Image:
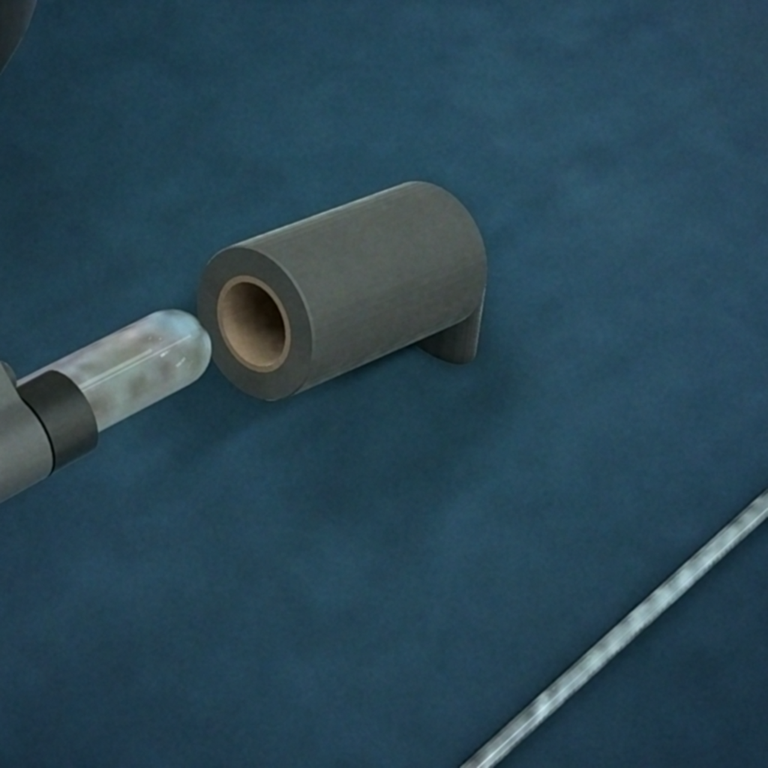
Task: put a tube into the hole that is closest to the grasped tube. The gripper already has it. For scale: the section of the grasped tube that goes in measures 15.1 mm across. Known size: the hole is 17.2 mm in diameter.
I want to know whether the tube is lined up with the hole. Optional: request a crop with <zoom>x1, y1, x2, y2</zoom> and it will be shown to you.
<zoom>70, 170, 330, 430</zoom>
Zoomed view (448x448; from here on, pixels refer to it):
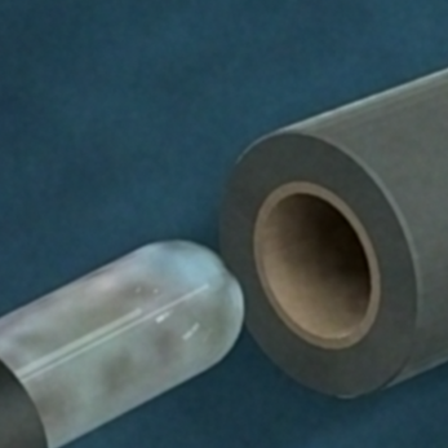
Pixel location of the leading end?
(225, 282)
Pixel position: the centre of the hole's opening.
(316, 265)
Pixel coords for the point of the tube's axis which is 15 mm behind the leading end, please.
(124, 334)
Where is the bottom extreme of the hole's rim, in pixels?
(344, 336)
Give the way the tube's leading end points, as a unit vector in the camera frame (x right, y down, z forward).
[0.69, -0.39, 0.60]
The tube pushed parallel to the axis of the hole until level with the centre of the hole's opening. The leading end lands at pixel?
(301, 252)
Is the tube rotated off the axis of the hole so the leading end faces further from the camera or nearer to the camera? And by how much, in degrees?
7.2 degrees nearer
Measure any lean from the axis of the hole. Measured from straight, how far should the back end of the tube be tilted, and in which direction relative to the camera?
7.2°, toward the camera
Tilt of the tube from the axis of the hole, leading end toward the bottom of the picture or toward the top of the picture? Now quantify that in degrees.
4.6 degrees up
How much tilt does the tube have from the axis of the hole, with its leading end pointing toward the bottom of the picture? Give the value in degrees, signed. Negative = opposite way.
-4.6
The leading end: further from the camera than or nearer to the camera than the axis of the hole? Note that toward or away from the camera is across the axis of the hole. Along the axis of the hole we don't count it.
further
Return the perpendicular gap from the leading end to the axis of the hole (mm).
2.5
